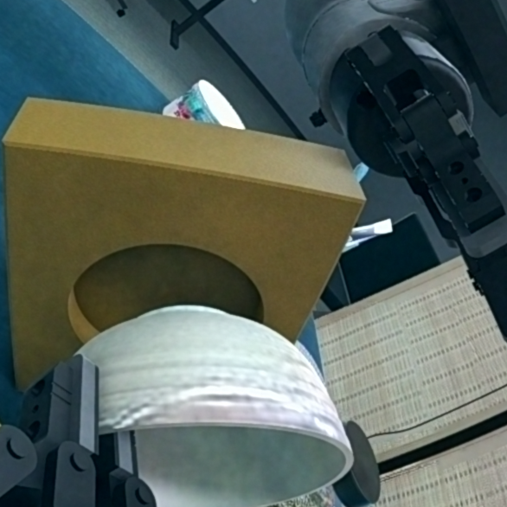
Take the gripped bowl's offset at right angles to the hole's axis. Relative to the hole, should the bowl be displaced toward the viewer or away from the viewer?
Away from the viewer

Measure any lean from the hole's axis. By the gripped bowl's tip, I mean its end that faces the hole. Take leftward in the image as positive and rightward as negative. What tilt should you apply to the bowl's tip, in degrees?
-3°

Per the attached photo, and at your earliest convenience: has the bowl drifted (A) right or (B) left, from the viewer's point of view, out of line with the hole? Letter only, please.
A

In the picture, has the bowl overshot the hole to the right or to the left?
It has overshot to the right.

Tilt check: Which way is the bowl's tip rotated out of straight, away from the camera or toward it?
The tip is rotated 9° toward the camera.

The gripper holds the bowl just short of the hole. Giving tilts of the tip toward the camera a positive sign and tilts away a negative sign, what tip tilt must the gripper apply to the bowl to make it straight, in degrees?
-9°

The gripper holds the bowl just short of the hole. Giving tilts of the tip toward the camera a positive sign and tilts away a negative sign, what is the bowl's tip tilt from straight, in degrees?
+9°
